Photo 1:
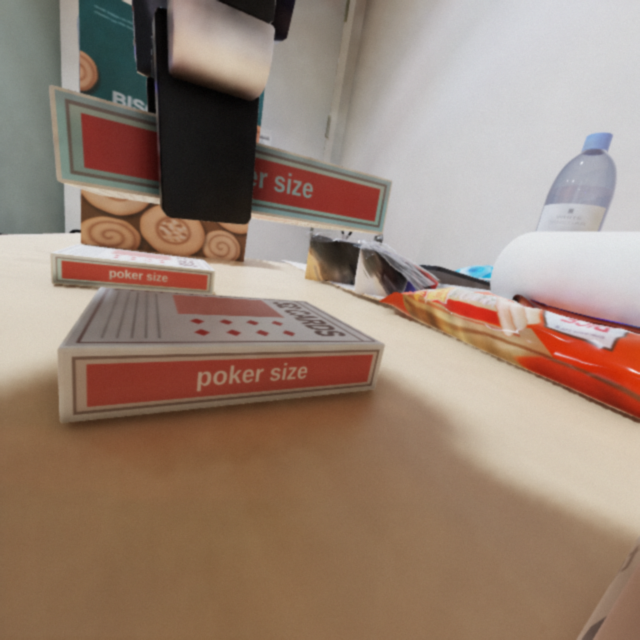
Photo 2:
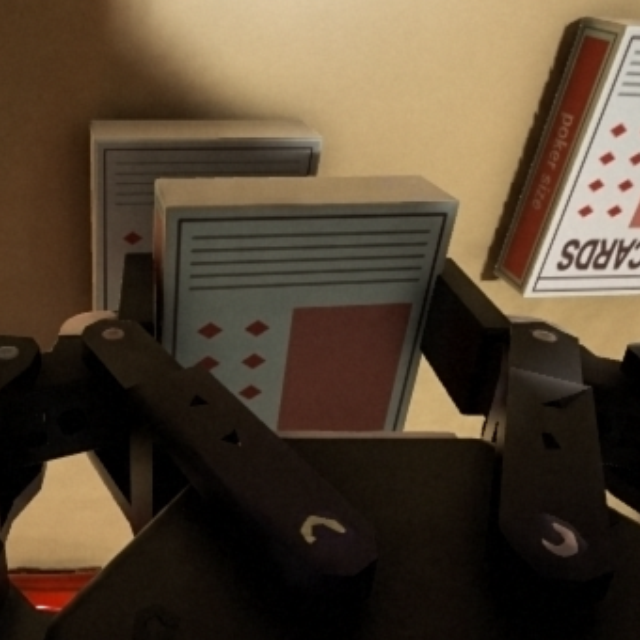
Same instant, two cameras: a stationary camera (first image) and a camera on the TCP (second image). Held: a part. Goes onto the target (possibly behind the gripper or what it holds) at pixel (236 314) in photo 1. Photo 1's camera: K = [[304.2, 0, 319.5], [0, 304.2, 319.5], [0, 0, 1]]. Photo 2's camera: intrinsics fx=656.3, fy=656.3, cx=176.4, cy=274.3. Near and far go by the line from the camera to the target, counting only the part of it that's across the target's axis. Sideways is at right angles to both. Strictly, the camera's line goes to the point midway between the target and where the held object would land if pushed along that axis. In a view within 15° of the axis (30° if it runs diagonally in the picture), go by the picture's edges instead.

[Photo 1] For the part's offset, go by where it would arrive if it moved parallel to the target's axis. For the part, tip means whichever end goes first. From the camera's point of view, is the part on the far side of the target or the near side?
The far side
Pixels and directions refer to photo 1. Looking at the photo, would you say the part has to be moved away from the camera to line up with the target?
No
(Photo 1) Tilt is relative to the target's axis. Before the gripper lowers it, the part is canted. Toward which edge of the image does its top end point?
Left
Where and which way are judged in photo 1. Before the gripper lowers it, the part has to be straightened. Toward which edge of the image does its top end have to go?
Right
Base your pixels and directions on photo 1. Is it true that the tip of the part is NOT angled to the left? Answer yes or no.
yes
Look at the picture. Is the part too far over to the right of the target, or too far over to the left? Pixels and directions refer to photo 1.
left
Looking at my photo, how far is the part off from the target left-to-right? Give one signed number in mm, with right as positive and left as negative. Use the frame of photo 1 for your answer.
-4.4 mm
